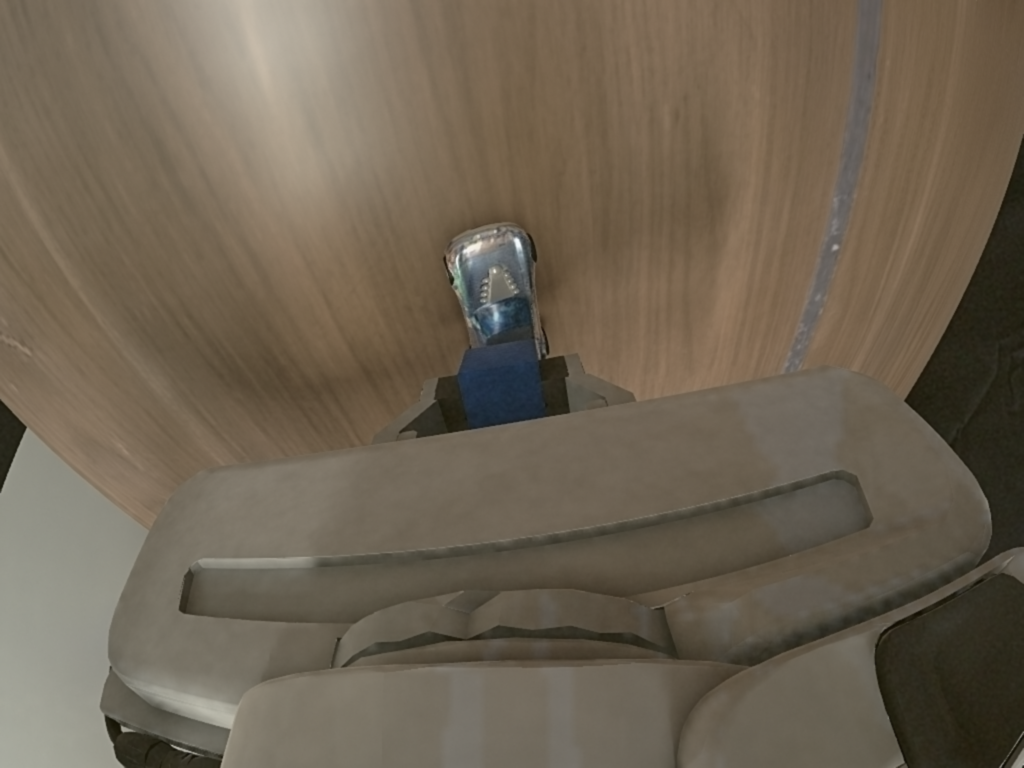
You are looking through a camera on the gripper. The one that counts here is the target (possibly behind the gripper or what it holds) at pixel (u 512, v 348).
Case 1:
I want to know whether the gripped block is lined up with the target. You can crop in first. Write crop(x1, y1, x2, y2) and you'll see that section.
crop(400, 270, 610, 480)
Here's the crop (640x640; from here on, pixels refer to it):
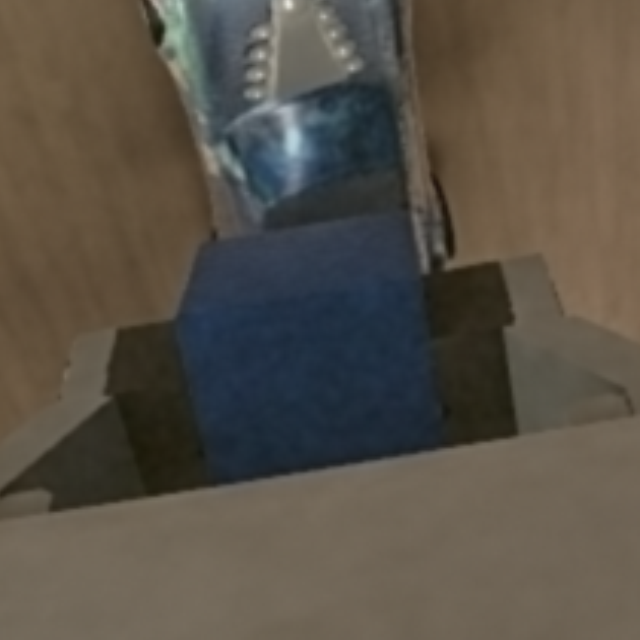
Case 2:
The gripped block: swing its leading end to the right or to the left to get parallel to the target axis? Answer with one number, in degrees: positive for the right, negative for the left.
-7
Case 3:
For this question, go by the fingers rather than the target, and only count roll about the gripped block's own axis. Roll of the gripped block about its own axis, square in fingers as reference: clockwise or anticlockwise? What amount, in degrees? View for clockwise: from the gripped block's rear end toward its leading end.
Clockwise, 1°
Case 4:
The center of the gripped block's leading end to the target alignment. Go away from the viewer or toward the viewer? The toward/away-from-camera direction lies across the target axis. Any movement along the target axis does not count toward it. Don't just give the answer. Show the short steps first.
Leading end at [321, 324], target at [343, 240]
Gap along the axis ≈ 17.9 mm
Pushed straight on, it lands at [286, 228]
Its miss has a component of 32.2 px toward the viewer
Scale that way ≈ 5.7 px/mm
Offset = 32.2 / 5.7 = 5.6 mm
Answer: Away
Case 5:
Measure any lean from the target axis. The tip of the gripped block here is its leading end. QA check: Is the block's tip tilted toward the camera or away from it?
The tip is tilted 27° away from the camera.
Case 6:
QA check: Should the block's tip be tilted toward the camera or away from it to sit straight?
The tip should be tilted 27° toward the camera.
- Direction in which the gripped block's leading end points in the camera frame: [0.01, -0.37, 0.93]
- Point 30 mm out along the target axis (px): [411, 406]
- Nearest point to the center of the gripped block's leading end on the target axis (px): [382, 334]
